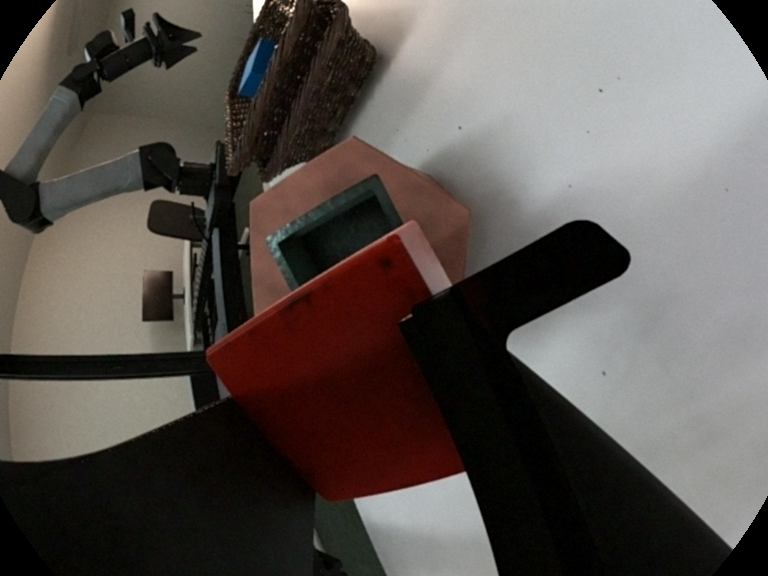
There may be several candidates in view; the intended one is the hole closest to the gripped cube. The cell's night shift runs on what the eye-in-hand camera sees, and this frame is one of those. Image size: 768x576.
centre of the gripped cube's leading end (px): [387, 321]
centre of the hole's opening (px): [347, 268]
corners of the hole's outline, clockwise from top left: [276, 243], [372, 188], [426, 297], [328, 339]
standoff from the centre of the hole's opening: 29 mm
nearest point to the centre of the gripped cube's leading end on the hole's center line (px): [325, 285]
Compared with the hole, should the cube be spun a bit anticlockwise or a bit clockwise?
clockwise
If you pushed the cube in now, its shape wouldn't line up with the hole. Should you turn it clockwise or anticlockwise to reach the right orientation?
Turn it clockwise.
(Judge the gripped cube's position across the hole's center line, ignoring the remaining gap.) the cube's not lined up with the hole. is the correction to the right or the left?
to the left
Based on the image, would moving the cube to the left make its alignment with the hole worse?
No
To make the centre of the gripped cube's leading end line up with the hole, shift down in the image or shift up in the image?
up
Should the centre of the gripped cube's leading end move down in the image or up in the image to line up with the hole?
up
